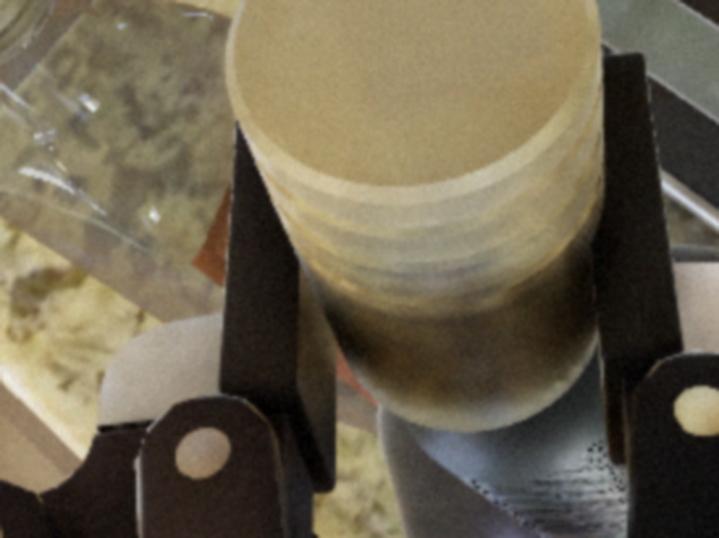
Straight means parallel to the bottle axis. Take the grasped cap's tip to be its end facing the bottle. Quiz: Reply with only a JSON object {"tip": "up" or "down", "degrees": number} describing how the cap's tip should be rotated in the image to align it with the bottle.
{"tip": "up", "degrees": 8}
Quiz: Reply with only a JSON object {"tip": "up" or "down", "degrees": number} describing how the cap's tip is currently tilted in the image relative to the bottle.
{"tip": "down", "degrees": 8}
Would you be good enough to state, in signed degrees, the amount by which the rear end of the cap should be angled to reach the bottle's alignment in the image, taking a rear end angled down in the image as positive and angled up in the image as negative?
+8°
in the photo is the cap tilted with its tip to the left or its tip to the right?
left
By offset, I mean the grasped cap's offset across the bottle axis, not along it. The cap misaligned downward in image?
No
